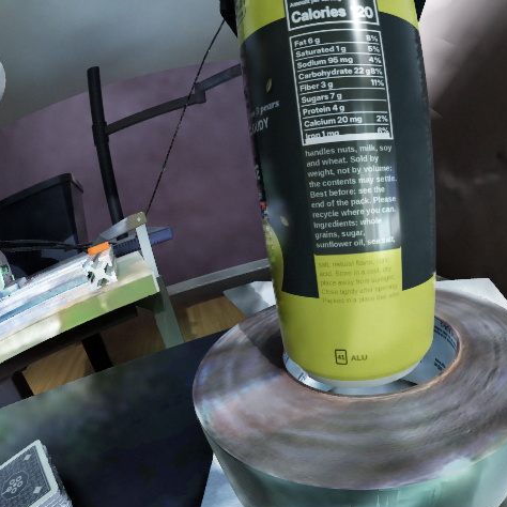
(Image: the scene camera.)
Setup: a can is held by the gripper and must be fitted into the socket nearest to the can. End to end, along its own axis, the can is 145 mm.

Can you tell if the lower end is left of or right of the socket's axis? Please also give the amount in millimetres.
4.4 mm left

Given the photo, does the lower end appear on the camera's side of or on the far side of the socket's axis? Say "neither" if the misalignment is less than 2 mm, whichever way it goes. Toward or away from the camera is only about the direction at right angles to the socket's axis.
camera's side

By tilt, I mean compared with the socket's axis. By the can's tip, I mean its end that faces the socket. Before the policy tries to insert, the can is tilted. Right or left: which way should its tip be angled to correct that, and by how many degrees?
Right, 1.7 degrees

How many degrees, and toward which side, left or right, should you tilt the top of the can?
1.7 degrees, left
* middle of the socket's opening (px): [368, 340]
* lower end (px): [358, 350]
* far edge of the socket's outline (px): [364, 306]
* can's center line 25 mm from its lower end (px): [354, 289]
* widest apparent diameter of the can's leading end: 129 px
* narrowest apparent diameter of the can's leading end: 68 px
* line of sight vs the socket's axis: 61.1°
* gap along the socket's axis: 5.1 mm
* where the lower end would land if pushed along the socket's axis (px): [359, 361]
